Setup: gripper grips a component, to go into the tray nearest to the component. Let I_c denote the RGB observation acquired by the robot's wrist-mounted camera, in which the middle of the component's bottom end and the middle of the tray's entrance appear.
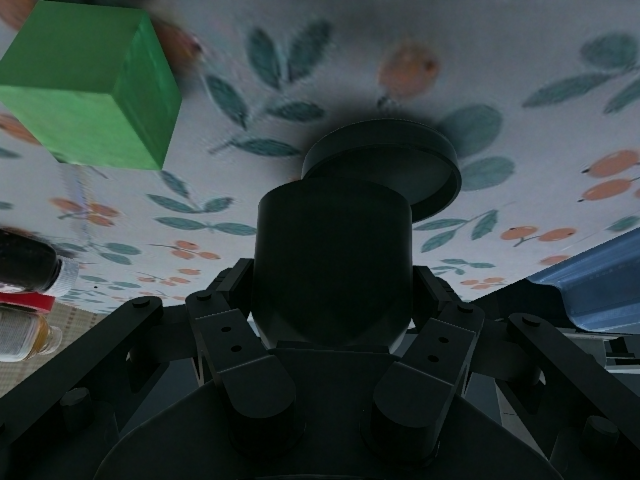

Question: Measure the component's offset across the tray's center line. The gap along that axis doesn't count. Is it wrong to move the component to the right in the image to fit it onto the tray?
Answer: No

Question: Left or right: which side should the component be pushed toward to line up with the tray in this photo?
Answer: right

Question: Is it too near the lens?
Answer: Yes

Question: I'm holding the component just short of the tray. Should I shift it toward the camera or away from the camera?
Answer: I should shift it away from the camera.

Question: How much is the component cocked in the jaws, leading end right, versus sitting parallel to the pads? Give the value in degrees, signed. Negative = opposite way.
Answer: 0

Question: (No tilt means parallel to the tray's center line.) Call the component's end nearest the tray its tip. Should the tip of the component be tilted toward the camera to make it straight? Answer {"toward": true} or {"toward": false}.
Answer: {"toward": false}

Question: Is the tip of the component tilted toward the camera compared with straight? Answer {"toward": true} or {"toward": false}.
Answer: {"toward": true}
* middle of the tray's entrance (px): [377, 196]
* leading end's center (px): [333, 218]
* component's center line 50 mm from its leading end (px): [330, 317]
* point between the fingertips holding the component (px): [331, 279]
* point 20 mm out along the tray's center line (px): [378, 229]
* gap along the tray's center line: 15.8 mm
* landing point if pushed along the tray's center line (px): [334, 191]
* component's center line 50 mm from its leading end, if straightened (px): [331, 317]
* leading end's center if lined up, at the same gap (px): [378, 222]
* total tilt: 2°
